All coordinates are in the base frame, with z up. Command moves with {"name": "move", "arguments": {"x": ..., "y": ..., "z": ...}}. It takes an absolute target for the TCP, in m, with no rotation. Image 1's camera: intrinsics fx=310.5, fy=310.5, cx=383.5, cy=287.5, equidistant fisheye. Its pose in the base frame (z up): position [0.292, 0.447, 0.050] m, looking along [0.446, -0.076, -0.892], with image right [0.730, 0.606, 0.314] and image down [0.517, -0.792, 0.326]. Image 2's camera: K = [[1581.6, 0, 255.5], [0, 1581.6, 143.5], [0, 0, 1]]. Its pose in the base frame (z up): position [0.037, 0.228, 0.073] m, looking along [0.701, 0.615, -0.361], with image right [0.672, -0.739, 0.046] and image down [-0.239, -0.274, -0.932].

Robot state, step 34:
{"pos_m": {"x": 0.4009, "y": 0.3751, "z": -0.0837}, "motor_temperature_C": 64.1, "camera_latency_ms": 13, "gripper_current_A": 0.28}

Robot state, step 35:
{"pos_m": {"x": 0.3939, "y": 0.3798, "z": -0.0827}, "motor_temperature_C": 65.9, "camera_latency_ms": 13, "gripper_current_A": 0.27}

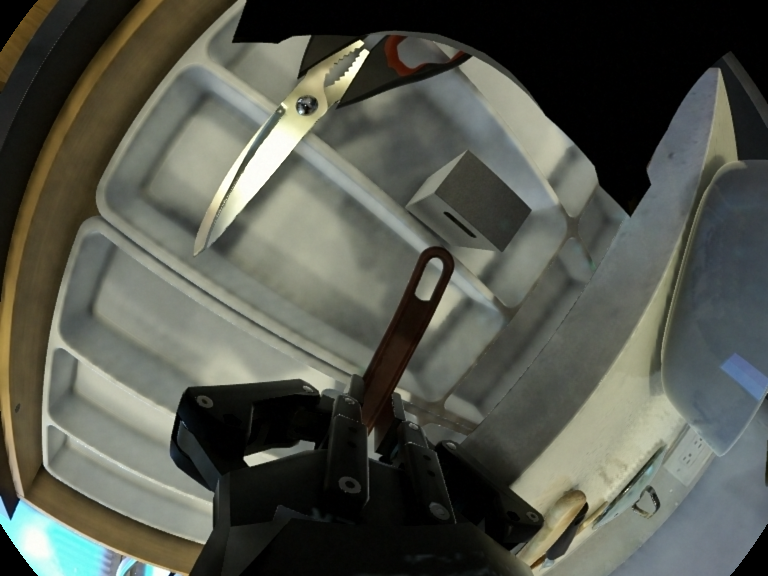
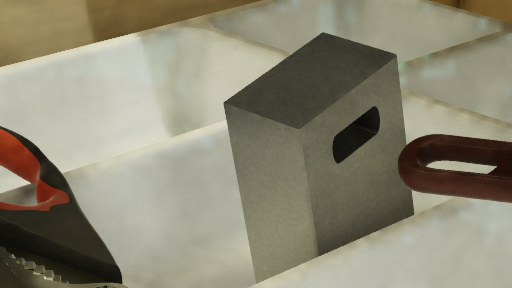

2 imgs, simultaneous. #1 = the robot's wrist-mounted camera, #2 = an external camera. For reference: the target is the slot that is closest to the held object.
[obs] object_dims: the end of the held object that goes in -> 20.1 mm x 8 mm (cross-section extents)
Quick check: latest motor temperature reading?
65.9 C
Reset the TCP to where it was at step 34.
{"name": "move", "arguments": {"x": 0.4009, "y": 0.3751, "z": -0.0837}}
